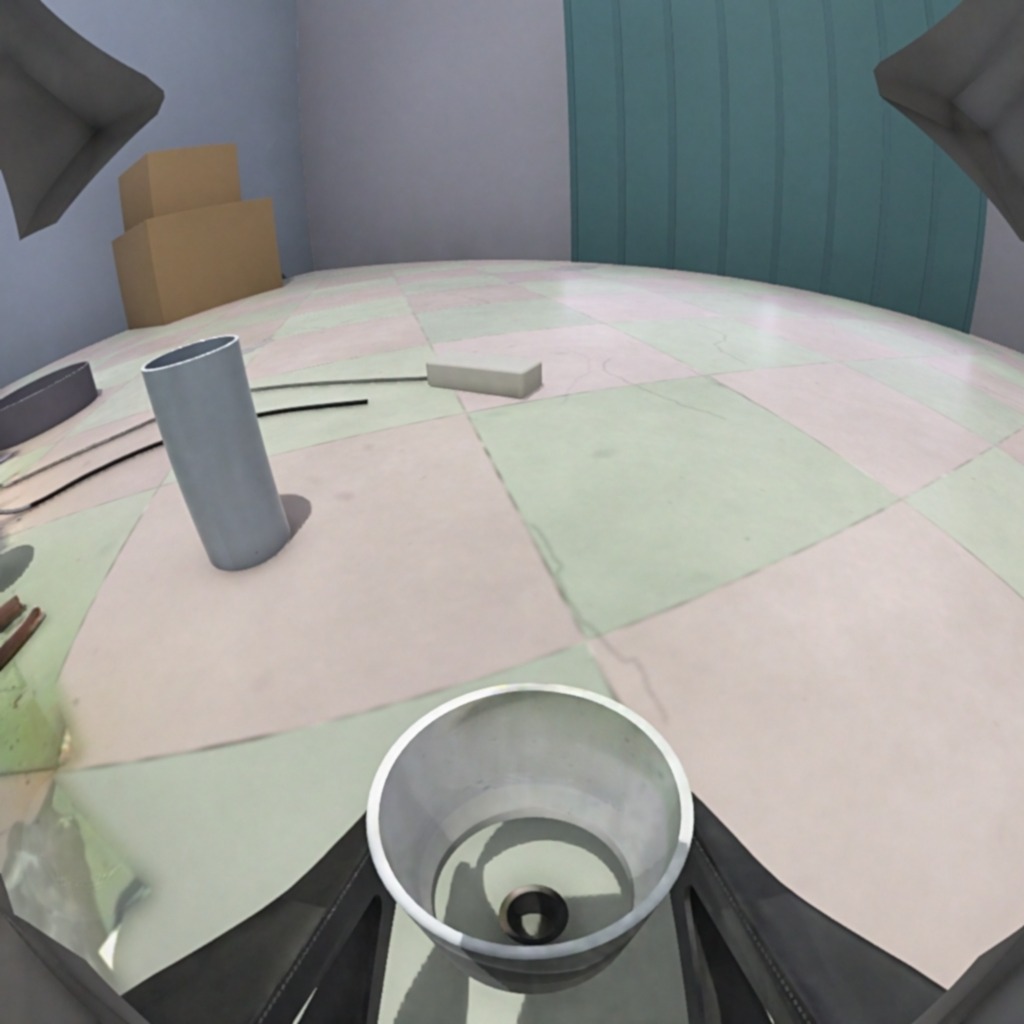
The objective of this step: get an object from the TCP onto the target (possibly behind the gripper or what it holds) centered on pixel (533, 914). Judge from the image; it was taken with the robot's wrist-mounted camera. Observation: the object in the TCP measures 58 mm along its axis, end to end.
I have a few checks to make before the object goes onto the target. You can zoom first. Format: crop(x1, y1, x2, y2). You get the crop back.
crop(440, 694, 770, 1024)
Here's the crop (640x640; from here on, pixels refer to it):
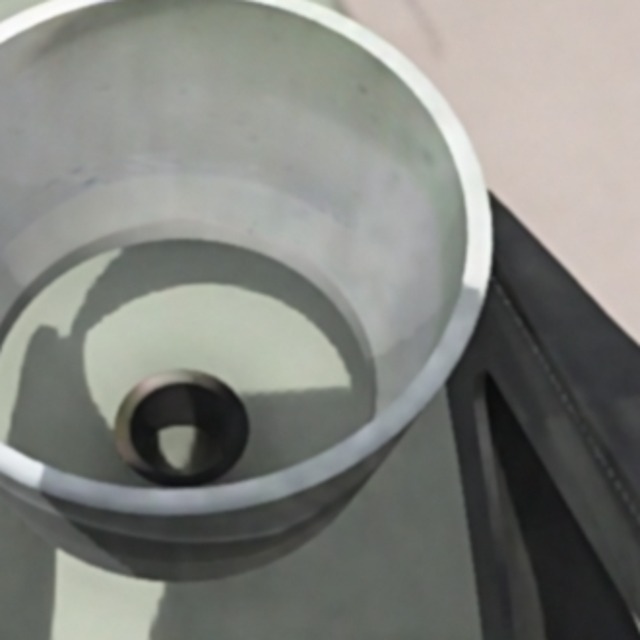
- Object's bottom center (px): x=180, y=395
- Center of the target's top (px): x=181, y=427
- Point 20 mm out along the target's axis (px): x=181, y=398
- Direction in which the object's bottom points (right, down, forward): [0.04, 0.87, 0.49]
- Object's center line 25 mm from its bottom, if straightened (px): x=180, y=350
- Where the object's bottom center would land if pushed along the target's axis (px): x=180, y=401
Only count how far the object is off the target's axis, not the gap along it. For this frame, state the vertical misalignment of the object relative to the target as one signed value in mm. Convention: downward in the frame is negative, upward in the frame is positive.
+4 mm
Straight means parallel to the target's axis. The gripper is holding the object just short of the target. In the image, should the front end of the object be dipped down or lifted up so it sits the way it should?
up
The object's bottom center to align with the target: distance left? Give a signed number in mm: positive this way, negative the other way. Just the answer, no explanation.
0
